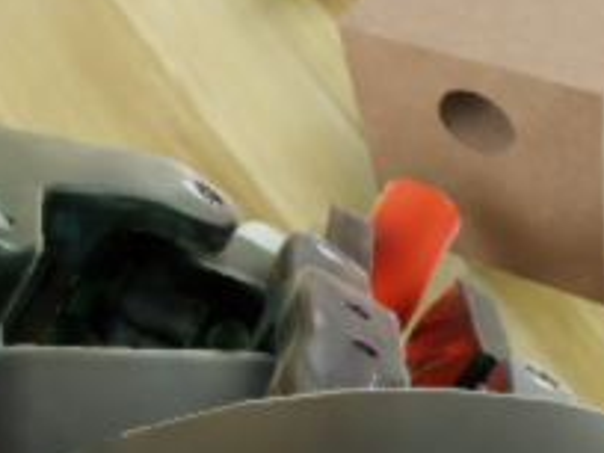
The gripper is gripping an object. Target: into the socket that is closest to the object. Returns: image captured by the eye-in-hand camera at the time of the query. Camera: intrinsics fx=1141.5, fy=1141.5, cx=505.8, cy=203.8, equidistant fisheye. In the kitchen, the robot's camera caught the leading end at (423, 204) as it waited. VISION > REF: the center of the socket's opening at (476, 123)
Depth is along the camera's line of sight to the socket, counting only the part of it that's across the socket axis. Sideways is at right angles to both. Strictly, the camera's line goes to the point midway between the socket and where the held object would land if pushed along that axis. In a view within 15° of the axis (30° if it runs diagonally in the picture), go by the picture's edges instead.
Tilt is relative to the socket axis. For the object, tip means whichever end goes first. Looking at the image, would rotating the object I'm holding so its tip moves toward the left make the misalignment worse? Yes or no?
Yes
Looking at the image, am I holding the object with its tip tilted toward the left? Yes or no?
Yes
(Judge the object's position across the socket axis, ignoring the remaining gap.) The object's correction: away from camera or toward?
Toward the camera.
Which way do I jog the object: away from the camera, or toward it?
toward
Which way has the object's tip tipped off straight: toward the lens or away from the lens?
Toward the lens, by 6°.
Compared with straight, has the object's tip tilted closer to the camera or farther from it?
Closer to the camera.
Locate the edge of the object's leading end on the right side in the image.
(459, 225)
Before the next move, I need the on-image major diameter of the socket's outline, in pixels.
86 px
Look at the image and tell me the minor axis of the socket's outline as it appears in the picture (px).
52 px
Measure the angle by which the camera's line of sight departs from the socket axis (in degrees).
53°
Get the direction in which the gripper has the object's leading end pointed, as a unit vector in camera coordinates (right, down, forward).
[0.40, -0.79, 0.47]
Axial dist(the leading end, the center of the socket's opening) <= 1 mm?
no
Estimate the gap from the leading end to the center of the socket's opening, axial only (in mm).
14.5 mm
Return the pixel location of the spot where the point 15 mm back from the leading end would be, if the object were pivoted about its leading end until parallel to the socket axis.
(379, 266)
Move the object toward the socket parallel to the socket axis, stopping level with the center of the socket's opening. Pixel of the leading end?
(463, 149)
